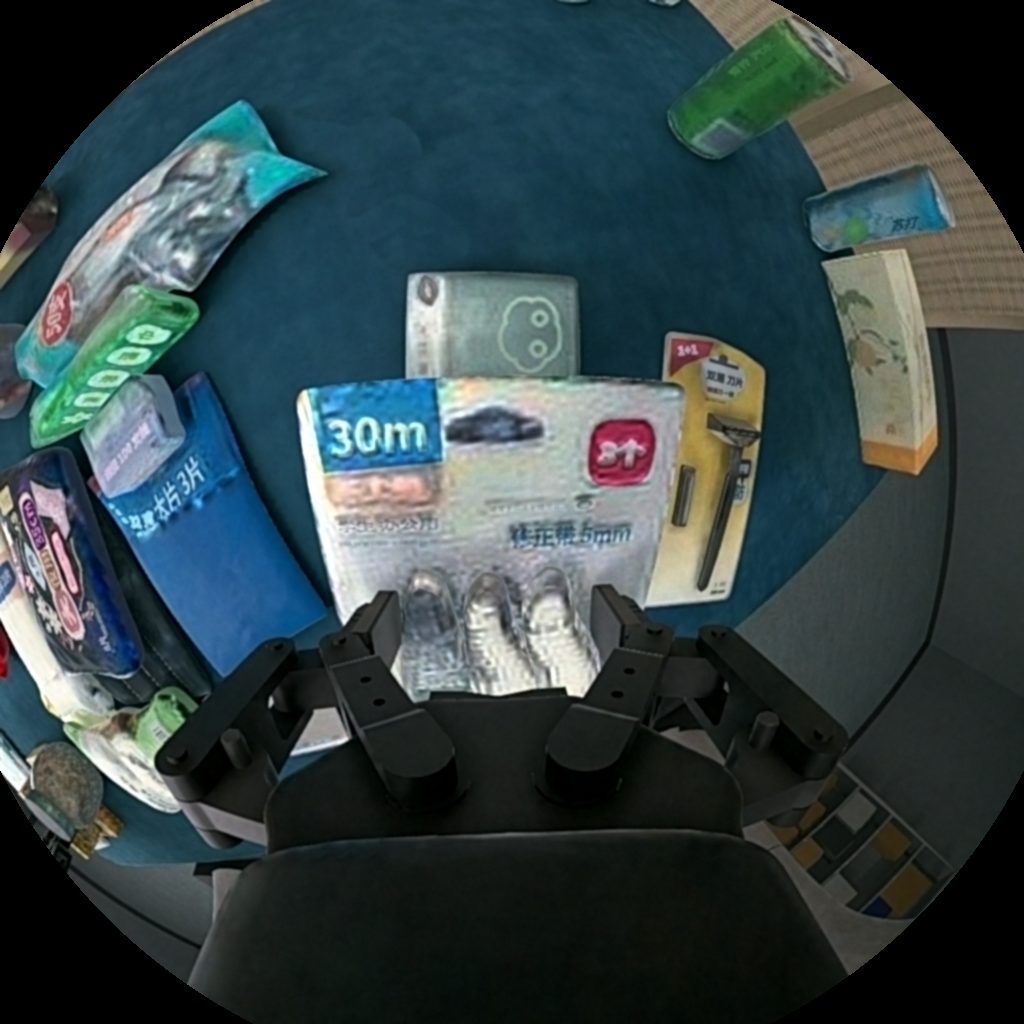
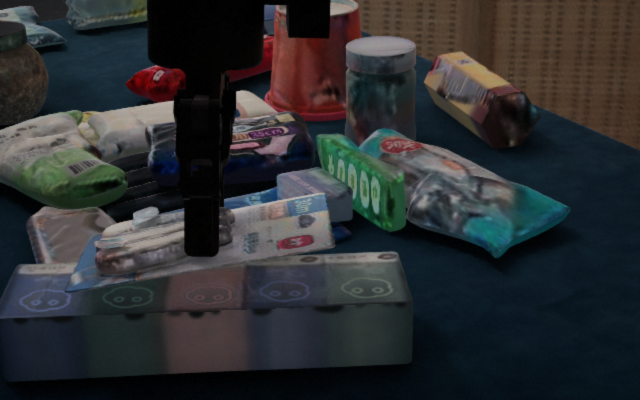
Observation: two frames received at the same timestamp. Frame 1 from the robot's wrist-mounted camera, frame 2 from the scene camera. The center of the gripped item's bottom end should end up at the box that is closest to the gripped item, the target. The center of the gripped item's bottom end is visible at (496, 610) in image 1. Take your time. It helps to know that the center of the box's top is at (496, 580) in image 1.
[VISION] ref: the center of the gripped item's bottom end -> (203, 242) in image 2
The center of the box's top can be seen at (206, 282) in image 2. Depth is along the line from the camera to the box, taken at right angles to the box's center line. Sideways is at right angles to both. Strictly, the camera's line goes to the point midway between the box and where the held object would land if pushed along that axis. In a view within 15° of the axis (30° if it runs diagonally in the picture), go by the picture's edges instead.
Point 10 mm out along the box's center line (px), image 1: (500, 589)
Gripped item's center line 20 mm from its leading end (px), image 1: (498, 644)
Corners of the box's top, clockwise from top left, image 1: (403, 268), (580, 277), (558, 761), (440, 779)
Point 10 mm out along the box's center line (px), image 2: (205, 269)
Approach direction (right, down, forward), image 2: [0.02, 0.91, 0.42]
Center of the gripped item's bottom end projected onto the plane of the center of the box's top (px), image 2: (205, 278)
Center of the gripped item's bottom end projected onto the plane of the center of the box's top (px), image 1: (485, 581)

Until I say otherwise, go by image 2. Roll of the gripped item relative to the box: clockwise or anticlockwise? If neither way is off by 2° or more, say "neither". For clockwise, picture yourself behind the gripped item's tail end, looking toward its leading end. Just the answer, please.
neither

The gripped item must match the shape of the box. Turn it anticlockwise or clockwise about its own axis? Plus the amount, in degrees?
Clockwise, 1°

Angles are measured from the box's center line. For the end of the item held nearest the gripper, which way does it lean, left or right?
left

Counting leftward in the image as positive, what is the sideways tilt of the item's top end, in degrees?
8°

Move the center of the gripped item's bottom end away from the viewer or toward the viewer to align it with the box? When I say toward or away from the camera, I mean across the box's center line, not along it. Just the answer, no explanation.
Toward

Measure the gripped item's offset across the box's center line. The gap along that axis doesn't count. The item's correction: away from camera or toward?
Toward the camera.

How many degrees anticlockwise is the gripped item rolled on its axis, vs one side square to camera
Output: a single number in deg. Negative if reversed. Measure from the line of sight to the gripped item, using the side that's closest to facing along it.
-7

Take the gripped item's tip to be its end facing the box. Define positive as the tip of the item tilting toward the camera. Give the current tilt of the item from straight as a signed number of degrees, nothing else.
10

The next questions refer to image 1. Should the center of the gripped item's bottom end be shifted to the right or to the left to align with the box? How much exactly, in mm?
Right, 5 mm

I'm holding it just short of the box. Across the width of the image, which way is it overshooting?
To the left.
